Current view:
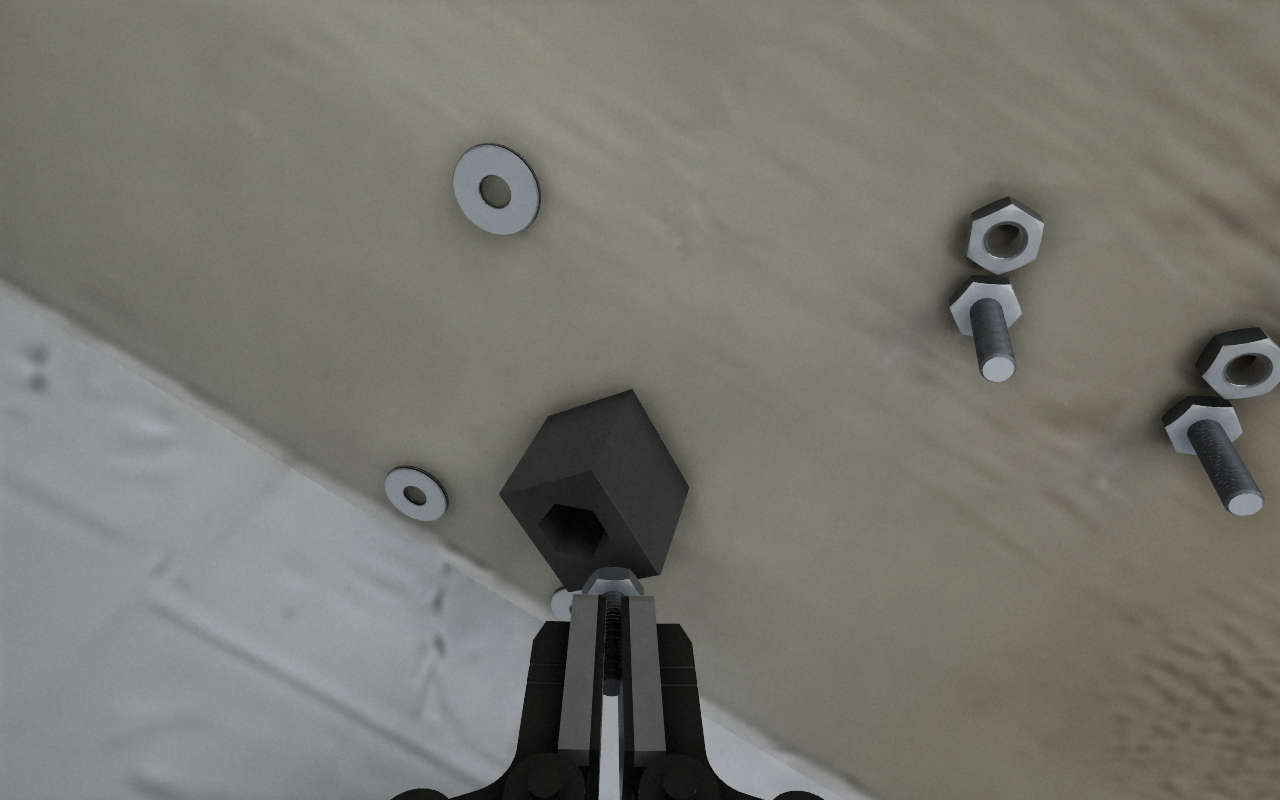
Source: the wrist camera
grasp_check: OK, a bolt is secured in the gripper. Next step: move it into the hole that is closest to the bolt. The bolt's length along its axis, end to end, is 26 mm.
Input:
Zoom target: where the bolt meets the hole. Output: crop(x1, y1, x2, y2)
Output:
crop(500, 450, 790, 740)
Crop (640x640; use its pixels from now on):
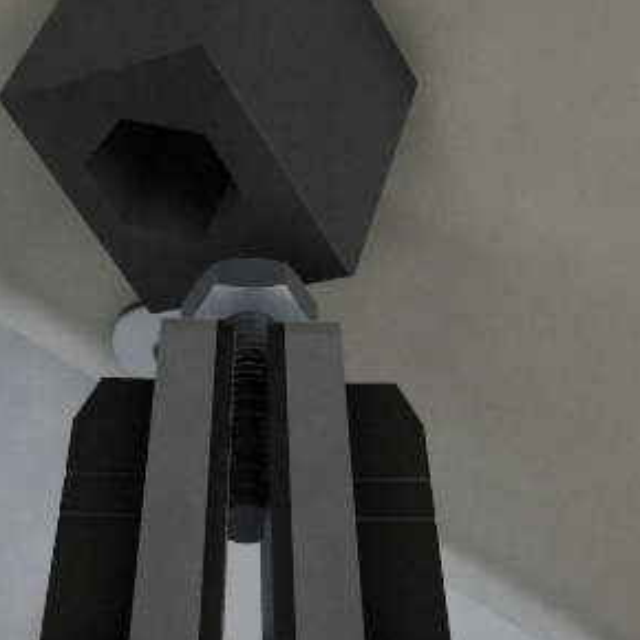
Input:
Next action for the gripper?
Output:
Swing the bolt's rear end 14° to the left and 9° further from the camera, pivoting on its leading end. Move the bolt 13 mm to the left. Then guide it straight in.
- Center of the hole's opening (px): (163, 180)
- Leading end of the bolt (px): (249, 301)
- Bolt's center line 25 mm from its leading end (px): (246, 510)
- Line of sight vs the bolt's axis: 44°
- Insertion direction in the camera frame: [0.26, -0.54, 0.80]
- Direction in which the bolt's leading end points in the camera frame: [-0.02, -0.51, 0.86]
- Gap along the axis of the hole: 10 mm
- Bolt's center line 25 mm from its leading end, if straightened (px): (167, 513)
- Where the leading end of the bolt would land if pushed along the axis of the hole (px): (276, 232)
